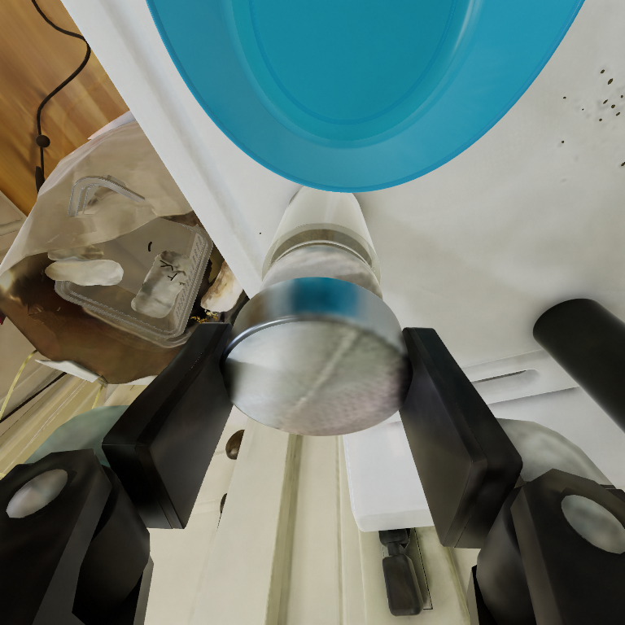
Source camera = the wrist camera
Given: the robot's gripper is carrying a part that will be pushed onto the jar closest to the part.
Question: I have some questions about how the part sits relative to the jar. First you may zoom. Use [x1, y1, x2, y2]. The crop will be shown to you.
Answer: [190, 220, 460, 490]
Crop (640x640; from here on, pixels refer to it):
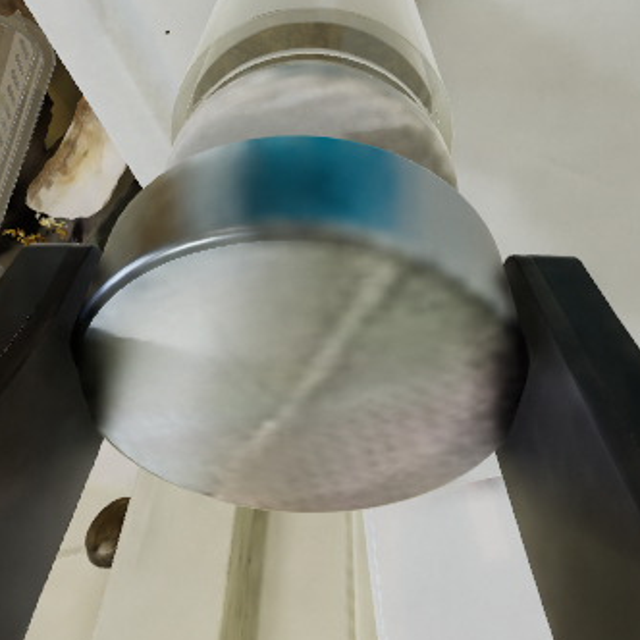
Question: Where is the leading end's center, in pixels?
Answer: (301, 299)
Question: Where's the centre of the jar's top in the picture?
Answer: (307, 222)
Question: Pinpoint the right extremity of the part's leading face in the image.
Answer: (498, 309)
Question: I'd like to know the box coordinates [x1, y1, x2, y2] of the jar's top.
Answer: [158, 82, 460, 329]
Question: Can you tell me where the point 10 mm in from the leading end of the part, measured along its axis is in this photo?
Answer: (297, 370)
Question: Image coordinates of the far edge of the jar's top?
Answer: (302, 330)
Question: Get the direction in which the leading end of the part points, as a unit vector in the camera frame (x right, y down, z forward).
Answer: [0.05, -0.63, 0.77]
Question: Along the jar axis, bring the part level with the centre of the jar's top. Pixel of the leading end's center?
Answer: (304, 233)
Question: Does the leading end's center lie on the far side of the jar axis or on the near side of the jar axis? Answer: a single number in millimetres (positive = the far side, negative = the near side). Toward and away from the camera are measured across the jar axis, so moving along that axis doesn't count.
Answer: 1.8
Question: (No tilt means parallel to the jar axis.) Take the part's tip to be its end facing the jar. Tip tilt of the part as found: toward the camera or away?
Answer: As found, the tip is tilted 4° toward the camera.
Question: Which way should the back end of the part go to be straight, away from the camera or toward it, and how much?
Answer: Toward the camera, 4 degrees.
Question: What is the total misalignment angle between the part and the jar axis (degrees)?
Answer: 4°
